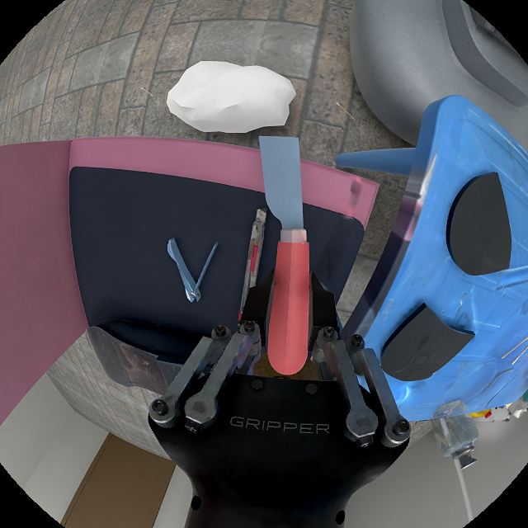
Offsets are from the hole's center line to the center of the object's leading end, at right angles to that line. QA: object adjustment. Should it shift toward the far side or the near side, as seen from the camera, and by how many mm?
Far side, 3 mm
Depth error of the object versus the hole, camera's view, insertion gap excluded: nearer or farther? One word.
nearer
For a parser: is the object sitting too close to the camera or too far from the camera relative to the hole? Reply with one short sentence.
It is too close to the camera.
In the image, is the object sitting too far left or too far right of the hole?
Left
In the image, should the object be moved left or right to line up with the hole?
Right
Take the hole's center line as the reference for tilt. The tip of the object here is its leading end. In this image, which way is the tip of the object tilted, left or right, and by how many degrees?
Right, 10 degrees
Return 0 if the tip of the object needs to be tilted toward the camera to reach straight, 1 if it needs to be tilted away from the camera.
1
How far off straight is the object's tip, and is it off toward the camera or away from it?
10°, toward the camera
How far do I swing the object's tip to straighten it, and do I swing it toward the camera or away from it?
10°, away from the camera
